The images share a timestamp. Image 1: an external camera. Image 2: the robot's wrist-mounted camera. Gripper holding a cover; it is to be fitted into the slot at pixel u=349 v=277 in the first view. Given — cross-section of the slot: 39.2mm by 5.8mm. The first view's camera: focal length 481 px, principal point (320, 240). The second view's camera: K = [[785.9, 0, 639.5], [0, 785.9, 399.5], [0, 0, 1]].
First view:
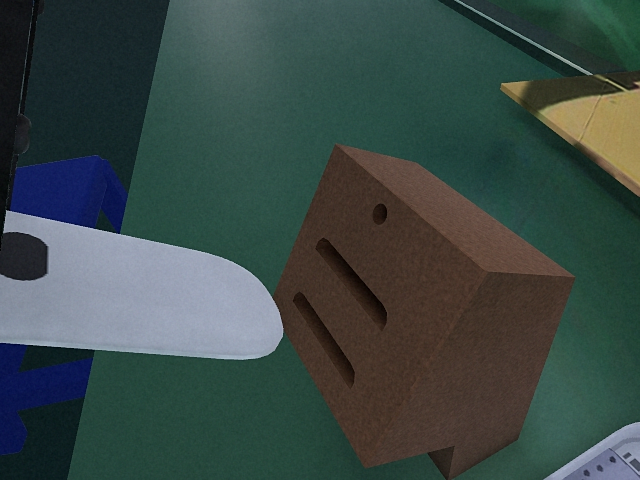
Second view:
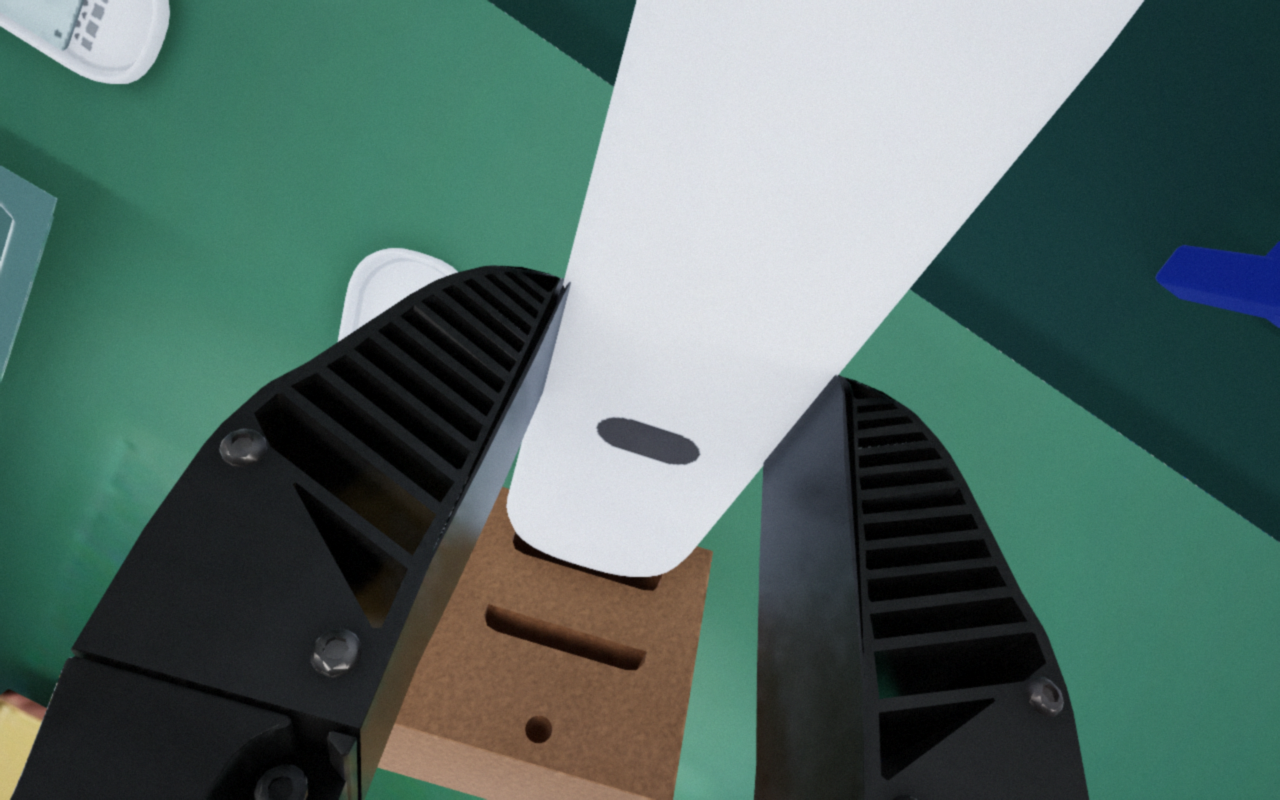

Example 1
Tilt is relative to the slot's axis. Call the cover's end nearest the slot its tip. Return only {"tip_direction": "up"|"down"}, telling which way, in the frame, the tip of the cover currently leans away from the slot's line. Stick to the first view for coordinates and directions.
{"tip_direction": "down"}
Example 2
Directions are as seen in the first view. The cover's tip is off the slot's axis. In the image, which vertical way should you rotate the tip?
Up
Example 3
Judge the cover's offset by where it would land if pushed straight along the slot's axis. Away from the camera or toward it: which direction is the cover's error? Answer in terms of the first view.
Away from the camera.
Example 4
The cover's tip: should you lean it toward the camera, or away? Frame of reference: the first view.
toward
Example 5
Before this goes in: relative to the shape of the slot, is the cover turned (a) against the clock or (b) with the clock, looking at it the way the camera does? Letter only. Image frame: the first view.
a
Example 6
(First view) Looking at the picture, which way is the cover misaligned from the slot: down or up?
Down
